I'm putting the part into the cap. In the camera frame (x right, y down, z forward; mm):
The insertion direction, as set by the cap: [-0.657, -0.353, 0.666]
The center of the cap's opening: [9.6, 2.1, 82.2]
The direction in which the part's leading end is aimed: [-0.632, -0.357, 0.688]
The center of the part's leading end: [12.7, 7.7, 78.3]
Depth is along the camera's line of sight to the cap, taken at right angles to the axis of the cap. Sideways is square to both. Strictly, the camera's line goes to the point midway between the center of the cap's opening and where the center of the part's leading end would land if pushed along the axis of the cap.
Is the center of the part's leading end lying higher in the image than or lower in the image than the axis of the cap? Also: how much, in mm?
Lower, 3.4 mm
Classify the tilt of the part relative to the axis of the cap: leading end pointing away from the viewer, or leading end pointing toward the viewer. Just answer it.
Away
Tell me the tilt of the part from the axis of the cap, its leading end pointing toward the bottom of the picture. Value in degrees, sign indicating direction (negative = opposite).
-1
